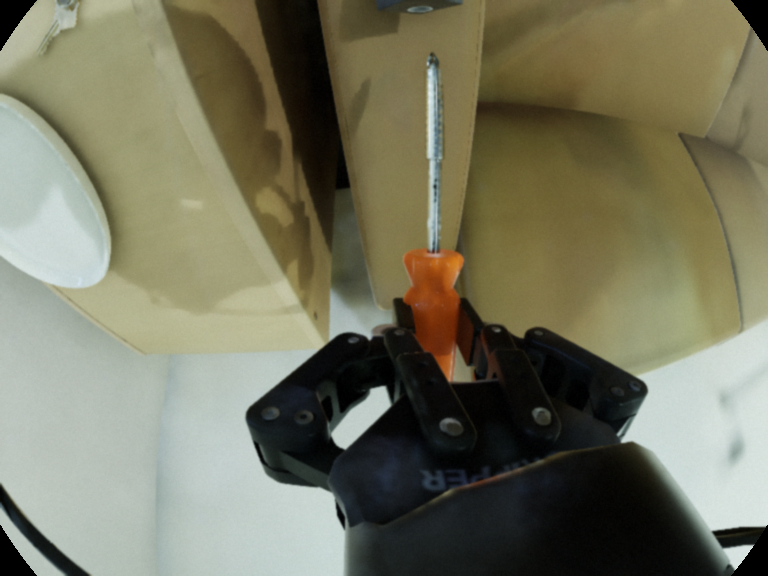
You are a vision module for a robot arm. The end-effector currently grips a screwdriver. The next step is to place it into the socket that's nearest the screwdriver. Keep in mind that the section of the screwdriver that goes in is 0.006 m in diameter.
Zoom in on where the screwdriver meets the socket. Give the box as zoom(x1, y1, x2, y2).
zoom(350, 0, 480, 130)
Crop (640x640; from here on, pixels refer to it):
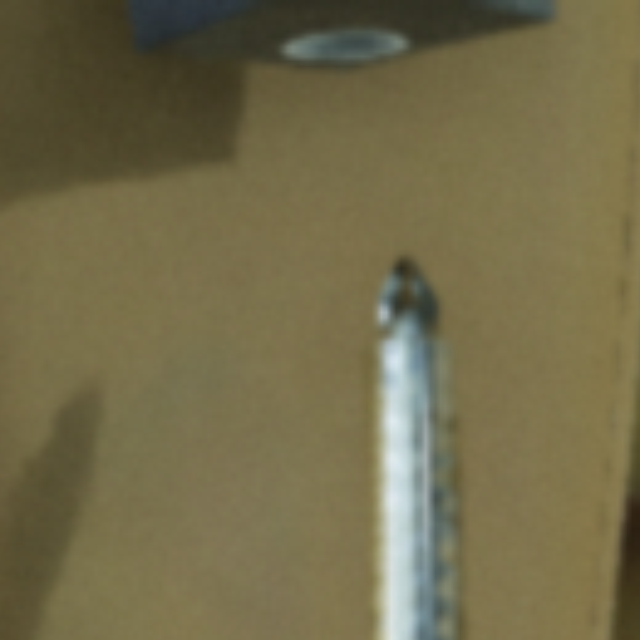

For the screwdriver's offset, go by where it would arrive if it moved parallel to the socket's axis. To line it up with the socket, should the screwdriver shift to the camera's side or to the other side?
the other side

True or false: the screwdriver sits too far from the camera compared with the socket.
False

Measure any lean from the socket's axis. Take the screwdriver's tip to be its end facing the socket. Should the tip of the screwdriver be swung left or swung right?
It should be swung left.

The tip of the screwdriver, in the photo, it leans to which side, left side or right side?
right

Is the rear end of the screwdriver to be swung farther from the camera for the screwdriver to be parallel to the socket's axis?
Yes

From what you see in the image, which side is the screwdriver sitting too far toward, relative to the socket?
The right

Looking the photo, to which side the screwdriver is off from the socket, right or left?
Right
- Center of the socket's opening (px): (345,46)
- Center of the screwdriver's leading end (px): (406,258)
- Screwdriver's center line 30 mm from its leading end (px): (414,518)
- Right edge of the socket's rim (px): (397,43)
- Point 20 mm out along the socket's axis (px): (365,212)
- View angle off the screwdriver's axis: 64°
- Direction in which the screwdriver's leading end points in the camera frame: [-0.01, -0.96, -0.29]
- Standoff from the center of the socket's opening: 26.4 mm
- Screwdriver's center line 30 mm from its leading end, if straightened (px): (430,529)
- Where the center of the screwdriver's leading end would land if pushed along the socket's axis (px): (380,27)
